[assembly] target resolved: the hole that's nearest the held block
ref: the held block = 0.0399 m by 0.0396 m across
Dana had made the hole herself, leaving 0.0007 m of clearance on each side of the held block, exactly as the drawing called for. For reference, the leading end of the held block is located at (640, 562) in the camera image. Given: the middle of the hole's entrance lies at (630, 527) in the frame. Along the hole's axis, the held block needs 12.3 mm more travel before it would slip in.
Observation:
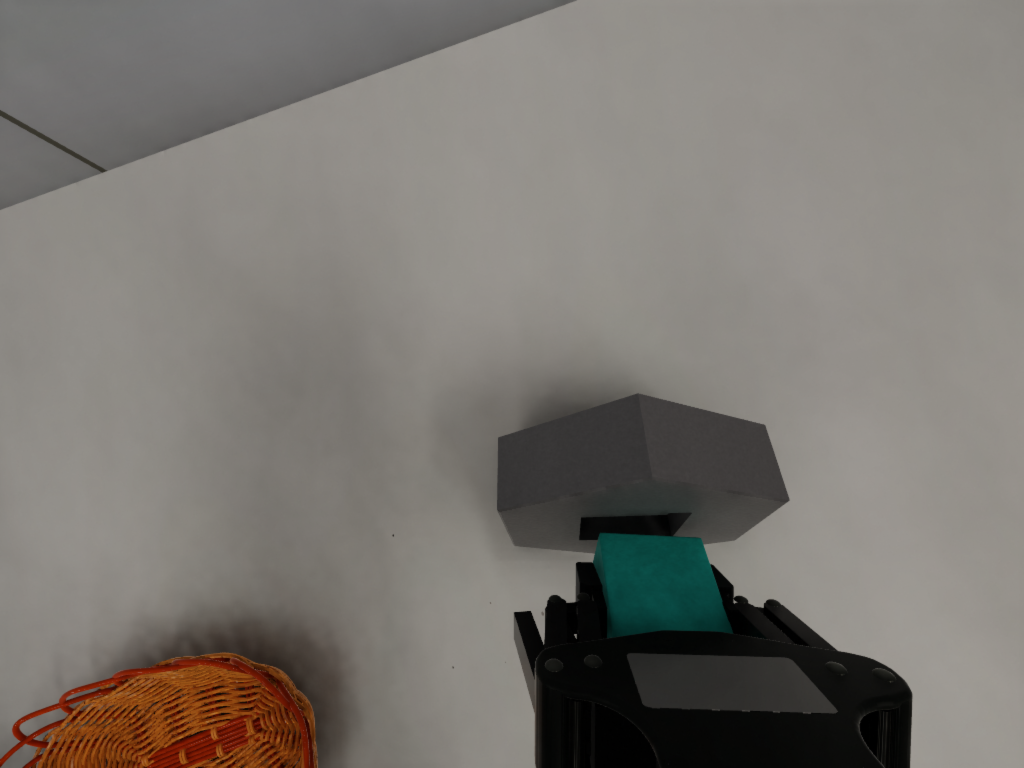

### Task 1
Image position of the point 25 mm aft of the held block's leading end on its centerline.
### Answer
(653, 623)
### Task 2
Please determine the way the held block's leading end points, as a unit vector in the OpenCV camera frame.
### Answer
[0.04, -0.60, 0.80]
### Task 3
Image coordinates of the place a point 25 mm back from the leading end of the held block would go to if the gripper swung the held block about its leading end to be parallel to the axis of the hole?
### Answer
(650, 630)
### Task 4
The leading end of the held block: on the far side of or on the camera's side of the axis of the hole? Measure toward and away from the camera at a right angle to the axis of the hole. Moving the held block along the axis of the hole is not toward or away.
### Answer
Far side
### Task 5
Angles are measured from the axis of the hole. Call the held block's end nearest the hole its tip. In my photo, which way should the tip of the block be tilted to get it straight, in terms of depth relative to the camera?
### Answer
Toward the camera
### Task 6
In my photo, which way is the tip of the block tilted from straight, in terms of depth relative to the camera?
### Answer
Away from the camera
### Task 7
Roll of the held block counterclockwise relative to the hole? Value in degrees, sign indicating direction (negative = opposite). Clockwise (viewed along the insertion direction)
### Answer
-7
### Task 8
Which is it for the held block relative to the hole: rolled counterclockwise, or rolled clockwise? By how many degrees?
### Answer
Clockwise, 7°
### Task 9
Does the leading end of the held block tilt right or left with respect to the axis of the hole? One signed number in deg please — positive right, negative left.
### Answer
-3
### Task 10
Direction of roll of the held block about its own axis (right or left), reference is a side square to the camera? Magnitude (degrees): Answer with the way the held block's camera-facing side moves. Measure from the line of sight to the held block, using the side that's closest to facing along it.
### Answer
Right, 17°
